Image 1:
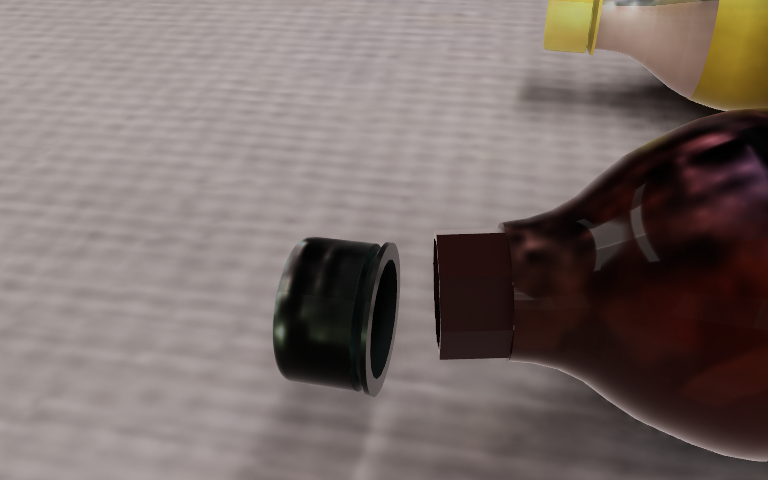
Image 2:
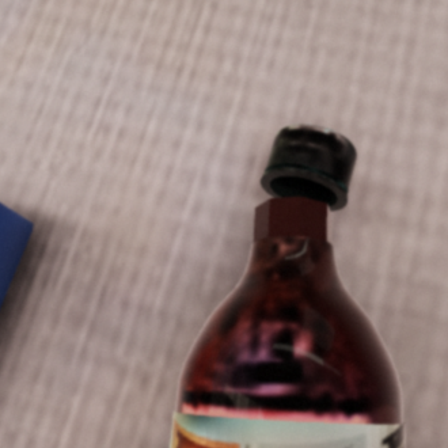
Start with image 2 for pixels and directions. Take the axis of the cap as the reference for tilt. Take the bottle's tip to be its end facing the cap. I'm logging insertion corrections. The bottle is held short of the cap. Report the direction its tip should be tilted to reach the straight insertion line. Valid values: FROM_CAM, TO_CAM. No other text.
TO_CAM

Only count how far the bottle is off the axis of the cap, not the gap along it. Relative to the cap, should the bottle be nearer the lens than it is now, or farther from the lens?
Farther

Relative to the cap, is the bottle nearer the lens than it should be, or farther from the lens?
Nearer

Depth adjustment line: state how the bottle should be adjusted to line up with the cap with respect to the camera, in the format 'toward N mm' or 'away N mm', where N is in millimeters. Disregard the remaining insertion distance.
away 8.6 mm

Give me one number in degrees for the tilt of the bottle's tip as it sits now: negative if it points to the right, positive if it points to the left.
+13°

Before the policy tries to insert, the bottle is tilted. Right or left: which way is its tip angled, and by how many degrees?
Left, 13 degrees

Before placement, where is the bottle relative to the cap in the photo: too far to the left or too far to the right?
It's too far to the left.

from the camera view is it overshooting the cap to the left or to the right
to the left

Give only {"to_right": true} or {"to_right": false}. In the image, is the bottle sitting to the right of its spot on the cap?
{"to_right": false}
